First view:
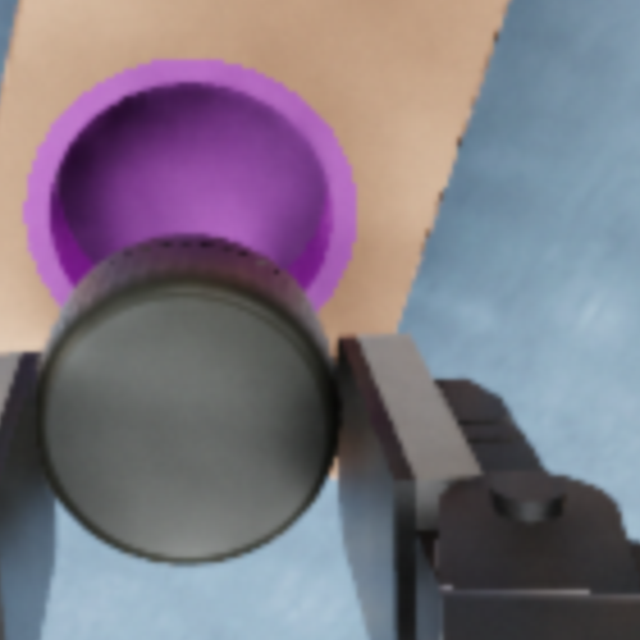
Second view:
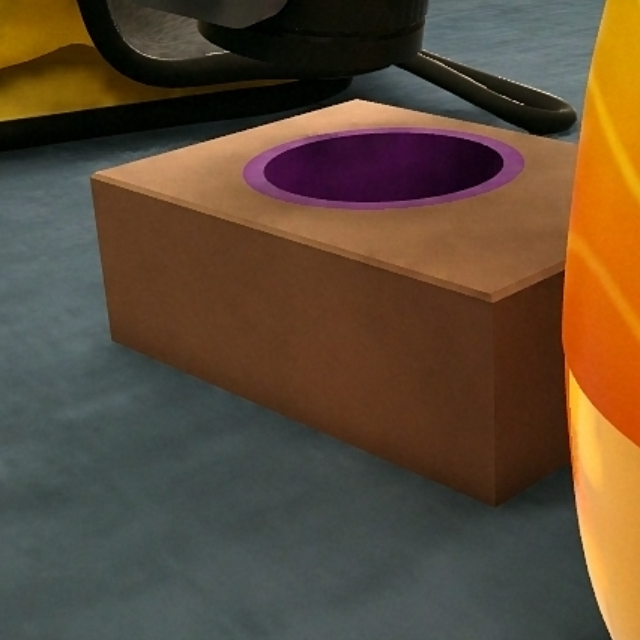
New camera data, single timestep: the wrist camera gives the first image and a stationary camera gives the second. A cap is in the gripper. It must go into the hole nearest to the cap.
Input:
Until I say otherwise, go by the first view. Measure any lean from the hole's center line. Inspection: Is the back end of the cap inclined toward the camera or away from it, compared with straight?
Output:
The back end is inclined 10° toward the camera.
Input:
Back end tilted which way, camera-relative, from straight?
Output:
Toward the camera.
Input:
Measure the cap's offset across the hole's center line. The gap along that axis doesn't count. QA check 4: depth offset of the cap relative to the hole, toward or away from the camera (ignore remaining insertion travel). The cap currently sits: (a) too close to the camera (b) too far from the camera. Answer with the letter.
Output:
b
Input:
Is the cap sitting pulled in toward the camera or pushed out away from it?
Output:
Pushed out away from the camera, 10.1 mm.
